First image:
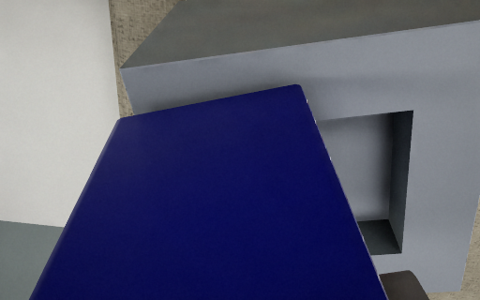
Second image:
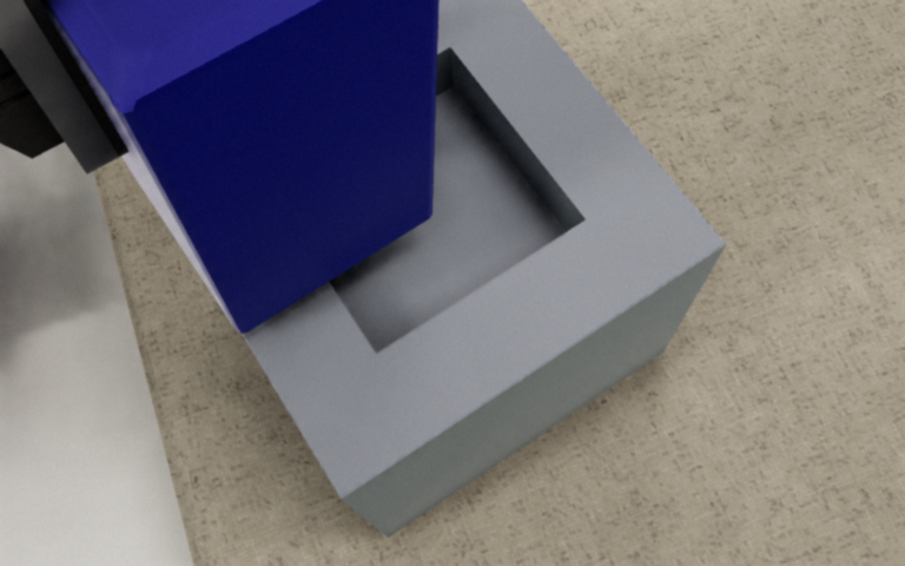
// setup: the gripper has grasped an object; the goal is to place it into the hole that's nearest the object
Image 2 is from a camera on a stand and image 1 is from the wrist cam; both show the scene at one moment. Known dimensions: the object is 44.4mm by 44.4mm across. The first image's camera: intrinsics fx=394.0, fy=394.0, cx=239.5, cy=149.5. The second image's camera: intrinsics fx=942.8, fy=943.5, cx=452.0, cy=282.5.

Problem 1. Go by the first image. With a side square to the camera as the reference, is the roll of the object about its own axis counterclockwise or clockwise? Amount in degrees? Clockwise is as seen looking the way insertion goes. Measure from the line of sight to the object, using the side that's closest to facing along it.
12° counterclockwise

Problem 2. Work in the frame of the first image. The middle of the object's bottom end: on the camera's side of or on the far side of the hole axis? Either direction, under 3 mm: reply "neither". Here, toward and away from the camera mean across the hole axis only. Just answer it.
Camera's side

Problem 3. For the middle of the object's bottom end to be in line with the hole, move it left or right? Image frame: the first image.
Right

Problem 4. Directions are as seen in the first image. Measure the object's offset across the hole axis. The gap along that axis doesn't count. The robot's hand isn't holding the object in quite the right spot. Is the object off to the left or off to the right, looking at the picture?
It's off to the left.

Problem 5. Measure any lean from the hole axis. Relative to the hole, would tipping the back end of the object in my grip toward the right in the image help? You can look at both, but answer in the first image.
No

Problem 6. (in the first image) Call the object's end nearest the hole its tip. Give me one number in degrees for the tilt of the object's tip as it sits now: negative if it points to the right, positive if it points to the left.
+5°

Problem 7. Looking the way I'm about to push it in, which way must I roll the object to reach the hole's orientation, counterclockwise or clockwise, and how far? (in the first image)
Clockwise, 2°.

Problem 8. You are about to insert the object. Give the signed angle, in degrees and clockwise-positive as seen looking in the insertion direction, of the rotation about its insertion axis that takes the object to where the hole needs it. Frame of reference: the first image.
+2°
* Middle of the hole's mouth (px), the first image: (316, 197)
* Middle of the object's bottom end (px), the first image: (226, 174)
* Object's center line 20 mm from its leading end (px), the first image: (226, 228)
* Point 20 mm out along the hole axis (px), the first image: (325, 251)
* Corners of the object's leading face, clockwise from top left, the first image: (115, 117), (301, 81), (318, 222), (169, 247)
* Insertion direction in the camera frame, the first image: [0.05, -0.53, 0.84]
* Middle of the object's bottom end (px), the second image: (280, 191)
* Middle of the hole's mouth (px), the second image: (415, 191)
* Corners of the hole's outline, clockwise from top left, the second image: (250, 163), (450, 46), (587, 220), (375, 355)
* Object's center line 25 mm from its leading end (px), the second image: (261, 124)
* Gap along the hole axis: 3.9 mm
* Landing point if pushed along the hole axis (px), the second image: (284, 199)
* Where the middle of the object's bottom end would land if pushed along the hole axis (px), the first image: (227, 166)
